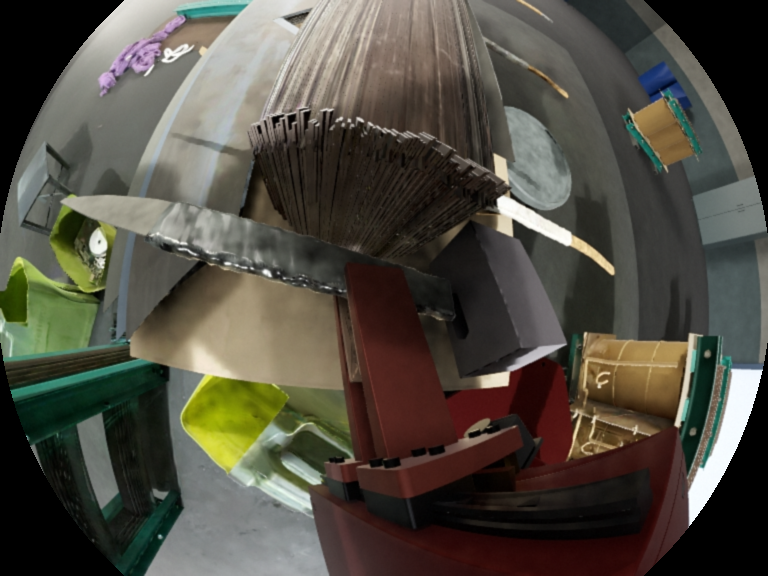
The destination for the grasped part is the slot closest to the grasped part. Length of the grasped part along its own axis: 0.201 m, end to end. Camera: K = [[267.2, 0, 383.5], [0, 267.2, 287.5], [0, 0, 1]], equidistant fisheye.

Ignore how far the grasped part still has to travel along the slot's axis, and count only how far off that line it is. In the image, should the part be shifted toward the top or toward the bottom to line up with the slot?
Toward the bottom

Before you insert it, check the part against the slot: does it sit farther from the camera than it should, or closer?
Farther

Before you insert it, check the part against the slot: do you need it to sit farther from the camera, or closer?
Closer

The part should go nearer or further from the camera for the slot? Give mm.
Nearer, 1.1 mm.

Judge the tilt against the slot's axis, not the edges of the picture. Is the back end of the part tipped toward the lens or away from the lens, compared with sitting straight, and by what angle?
Away from the lens, 6°

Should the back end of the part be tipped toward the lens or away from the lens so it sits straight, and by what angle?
Toward the lens, 6°

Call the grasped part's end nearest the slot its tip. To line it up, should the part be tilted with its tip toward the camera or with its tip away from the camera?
Tilt it 6° with its tip away from the camera.

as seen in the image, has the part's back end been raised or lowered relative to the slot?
it's been raised.

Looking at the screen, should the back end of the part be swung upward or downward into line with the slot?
downward

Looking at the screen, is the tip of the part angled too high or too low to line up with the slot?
Too low
